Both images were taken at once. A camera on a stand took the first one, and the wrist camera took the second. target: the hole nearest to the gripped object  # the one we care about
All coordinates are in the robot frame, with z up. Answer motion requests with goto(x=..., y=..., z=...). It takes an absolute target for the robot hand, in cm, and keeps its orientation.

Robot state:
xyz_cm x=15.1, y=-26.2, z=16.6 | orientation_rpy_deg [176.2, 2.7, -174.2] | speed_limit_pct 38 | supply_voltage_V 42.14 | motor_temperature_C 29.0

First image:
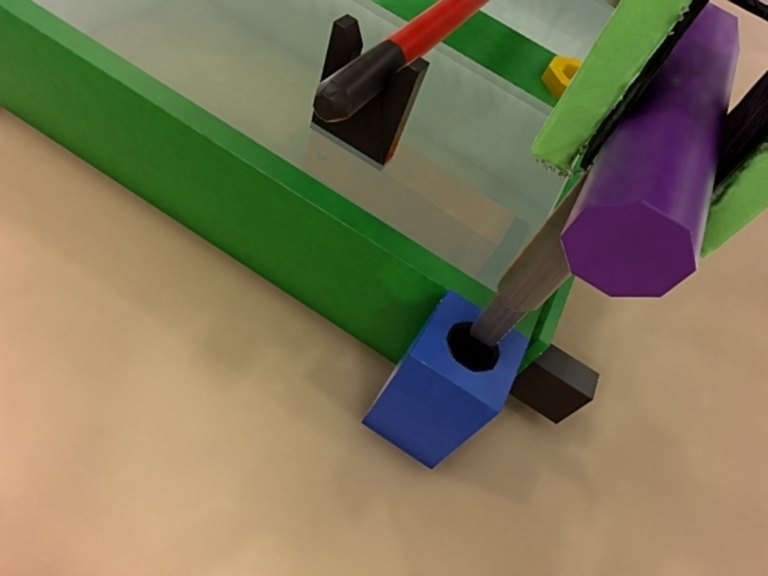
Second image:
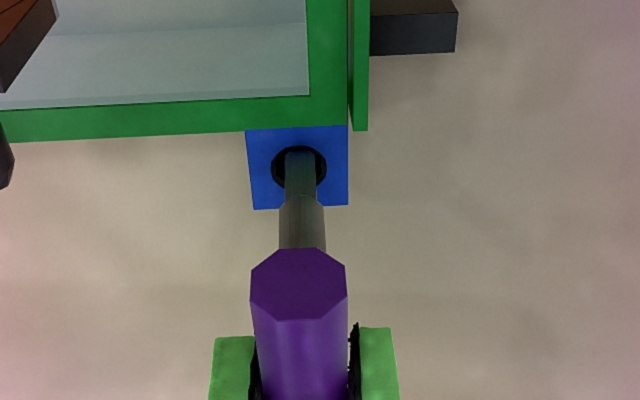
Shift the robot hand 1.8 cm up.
goto(x=15.1, y=-26.2, z=18.4)
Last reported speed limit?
38%
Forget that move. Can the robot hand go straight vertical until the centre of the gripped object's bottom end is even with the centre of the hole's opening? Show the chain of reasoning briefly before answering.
Now at x=15.1, y=-26.2, z=16.6
Move by x=0.0, y=0.0, z=-0.2
x: 15.1 + 0.0 = 15.1
y: -26.2 + 0.0 = -26.2
z: 16.6 - 0.2 = 16.4
Final answer: goto(x=15.1, y=-26.2, z=16.4)
